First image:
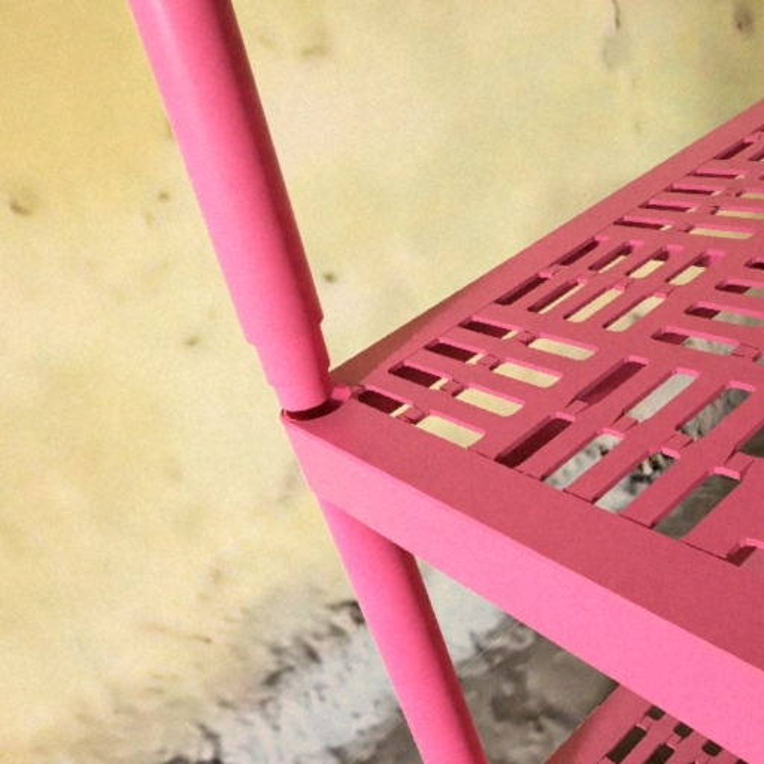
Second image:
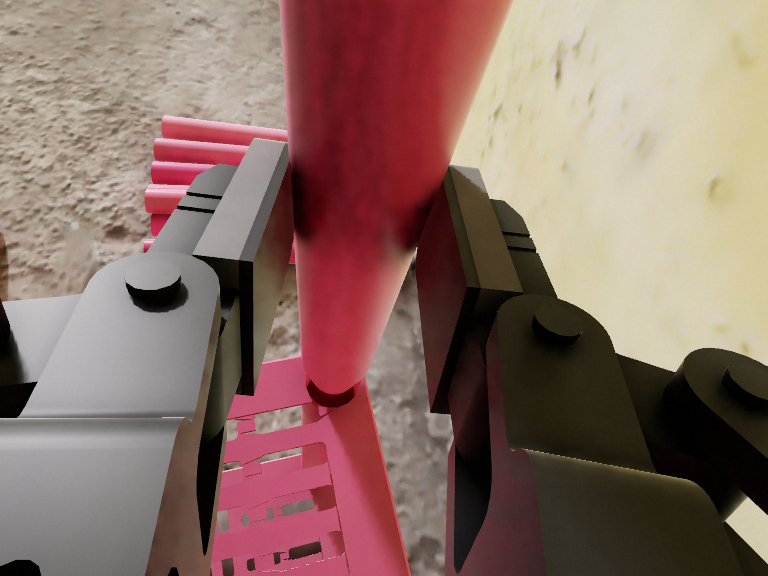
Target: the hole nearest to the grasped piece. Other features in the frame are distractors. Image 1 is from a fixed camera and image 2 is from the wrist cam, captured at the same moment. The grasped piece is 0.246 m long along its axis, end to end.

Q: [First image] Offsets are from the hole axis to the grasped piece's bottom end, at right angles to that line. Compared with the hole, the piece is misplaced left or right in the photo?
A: Left

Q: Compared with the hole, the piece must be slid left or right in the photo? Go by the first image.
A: Right

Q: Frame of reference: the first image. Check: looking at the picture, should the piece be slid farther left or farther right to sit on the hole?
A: Farther right

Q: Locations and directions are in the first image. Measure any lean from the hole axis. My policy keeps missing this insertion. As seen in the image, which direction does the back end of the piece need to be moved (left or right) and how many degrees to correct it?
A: Left, 3 degrees

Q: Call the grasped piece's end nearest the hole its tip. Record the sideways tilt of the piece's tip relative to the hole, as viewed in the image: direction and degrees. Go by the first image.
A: Left, 3°

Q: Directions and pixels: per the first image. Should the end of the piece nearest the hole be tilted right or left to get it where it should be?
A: right
